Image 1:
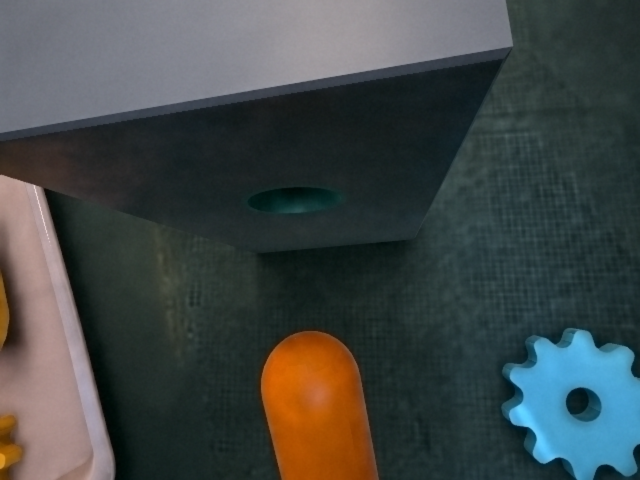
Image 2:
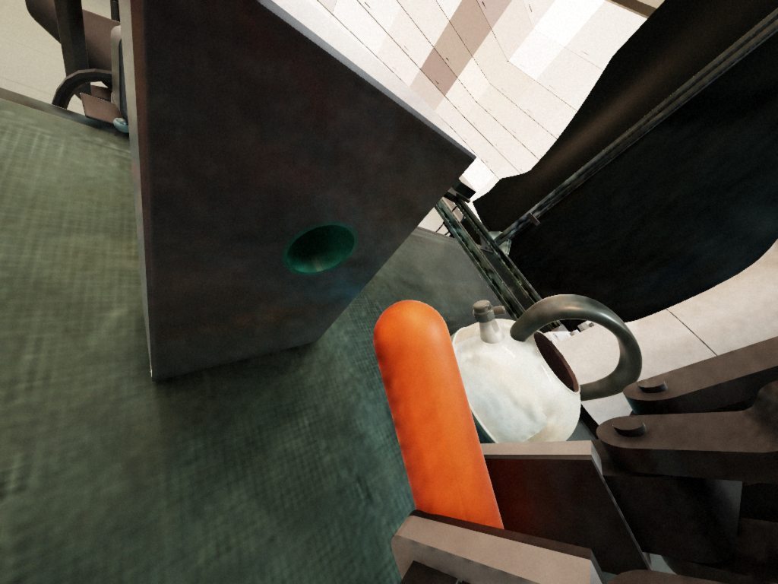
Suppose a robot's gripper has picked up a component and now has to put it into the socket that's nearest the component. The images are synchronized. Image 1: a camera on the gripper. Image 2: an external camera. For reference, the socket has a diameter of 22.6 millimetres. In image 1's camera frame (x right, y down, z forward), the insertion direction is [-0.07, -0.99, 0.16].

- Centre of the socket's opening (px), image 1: [294, 201]
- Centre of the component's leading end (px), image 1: [301, 336]
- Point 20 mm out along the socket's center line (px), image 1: [299, 285]
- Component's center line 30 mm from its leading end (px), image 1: [329, 472]
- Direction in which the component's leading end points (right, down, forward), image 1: [-0.18, -0.96, -0.20]
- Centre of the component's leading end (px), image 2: [400, 300]
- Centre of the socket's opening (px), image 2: [322, 251]
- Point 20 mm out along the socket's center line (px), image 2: [347, 302]
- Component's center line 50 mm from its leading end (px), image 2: [454, 501]
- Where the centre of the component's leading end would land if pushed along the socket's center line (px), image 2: [353, 217]
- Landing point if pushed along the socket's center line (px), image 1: [292, 180]
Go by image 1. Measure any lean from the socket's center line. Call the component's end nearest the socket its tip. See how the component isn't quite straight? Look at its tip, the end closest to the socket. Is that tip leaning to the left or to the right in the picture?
Left
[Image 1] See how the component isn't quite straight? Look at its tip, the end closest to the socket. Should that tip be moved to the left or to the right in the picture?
Right
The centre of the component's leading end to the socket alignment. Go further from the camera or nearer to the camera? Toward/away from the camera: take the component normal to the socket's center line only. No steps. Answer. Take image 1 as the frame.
Further
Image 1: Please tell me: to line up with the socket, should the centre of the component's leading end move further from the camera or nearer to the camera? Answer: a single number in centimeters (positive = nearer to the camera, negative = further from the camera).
-1.55
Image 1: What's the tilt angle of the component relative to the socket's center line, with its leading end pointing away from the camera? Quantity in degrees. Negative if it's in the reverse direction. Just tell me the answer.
-20
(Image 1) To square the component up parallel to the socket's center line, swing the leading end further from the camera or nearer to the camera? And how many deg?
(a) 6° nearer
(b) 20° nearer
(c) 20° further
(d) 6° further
c
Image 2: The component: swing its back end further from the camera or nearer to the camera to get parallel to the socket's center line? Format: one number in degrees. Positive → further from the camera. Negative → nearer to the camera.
-17
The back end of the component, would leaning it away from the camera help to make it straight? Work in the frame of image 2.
No
